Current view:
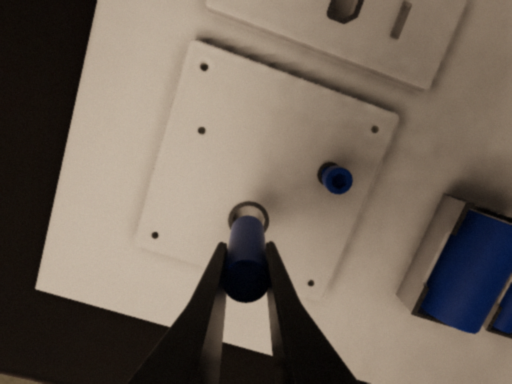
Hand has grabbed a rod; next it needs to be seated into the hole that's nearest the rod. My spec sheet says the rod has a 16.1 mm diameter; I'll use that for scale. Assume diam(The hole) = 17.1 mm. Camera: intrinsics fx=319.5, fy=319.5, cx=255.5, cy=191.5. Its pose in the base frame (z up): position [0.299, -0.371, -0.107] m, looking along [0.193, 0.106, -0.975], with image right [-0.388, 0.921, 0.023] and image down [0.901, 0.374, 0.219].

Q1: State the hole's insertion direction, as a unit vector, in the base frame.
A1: [0.00, 0.00, -1.00]

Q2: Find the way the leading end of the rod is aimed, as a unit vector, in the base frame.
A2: [-0.02, 0.00, -1.00]

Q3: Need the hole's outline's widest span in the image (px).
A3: 32 px

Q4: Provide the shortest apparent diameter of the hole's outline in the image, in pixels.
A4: 30 px

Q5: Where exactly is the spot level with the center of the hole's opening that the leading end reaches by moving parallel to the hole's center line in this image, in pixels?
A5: (247,221)

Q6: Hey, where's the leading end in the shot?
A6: (247,230)

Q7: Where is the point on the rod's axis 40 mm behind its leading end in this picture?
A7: (246,269)

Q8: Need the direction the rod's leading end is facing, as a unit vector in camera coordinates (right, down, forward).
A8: [-0.01, -0.23, 0.97]

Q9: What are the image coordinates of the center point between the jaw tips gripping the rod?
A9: (244,246)

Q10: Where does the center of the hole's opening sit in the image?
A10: (248,221)

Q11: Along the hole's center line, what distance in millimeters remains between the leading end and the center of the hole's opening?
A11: 16 mm

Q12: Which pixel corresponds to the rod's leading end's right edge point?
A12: (264,230)

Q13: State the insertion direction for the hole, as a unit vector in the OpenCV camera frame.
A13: [-0.02, -0.22, 0.98]
